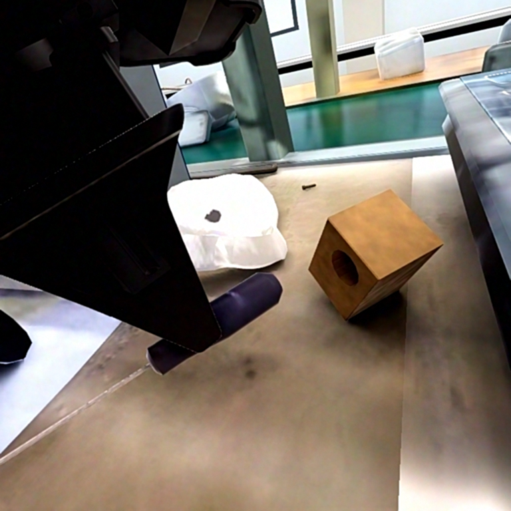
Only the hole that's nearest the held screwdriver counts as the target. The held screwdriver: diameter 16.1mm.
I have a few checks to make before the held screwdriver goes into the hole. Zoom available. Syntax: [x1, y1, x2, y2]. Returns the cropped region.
[130, 130, 390, 390]
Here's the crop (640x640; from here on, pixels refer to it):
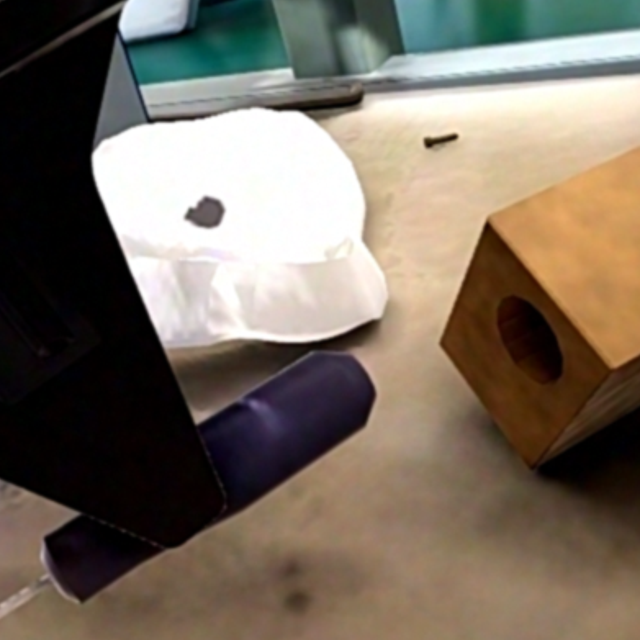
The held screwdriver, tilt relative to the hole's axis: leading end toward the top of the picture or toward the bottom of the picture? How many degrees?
up, 6°
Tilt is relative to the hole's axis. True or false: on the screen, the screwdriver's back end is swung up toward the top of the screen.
False
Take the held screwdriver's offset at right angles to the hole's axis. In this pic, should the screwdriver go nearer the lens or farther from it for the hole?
Nearer
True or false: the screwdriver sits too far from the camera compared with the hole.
True
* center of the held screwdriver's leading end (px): (359, 376)
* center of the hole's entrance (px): (528, 340)
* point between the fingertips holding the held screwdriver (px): (178, 506)
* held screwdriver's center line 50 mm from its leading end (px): (99, 547)
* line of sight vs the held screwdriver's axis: 73°
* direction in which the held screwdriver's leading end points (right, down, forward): [0.82, -0.50, 0.29]
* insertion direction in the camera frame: [0.87, -0.40, 0.29]
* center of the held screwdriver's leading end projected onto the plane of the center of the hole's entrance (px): (490, 310)
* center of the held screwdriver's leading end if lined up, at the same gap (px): (392, 411)
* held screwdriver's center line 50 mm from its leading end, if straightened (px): (82, 515)
